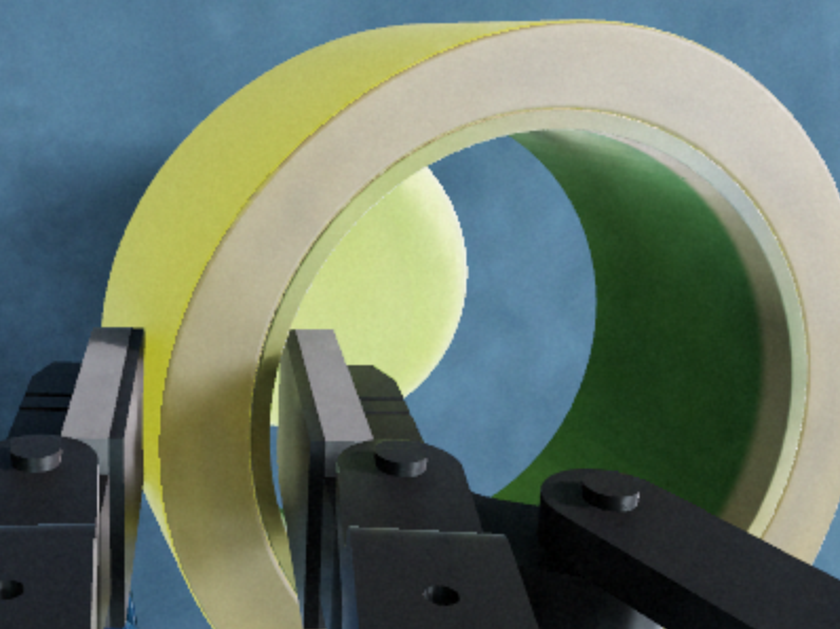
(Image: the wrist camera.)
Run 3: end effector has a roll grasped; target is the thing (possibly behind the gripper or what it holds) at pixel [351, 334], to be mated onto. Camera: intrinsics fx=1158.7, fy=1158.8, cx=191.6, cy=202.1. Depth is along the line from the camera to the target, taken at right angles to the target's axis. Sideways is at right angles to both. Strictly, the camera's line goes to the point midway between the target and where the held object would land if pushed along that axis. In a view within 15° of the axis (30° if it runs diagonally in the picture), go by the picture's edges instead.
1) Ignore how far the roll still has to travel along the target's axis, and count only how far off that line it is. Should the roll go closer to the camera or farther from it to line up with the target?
Farther
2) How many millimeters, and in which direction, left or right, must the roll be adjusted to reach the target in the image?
8.0 mm, left
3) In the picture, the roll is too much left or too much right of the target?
Too much right
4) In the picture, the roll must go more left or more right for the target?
More left
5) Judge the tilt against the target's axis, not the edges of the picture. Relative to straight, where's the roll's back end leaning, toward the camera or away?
It's leaning toward the camera.
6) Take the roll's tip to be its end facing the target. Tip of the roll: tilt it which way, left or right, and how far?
8.4° to the right
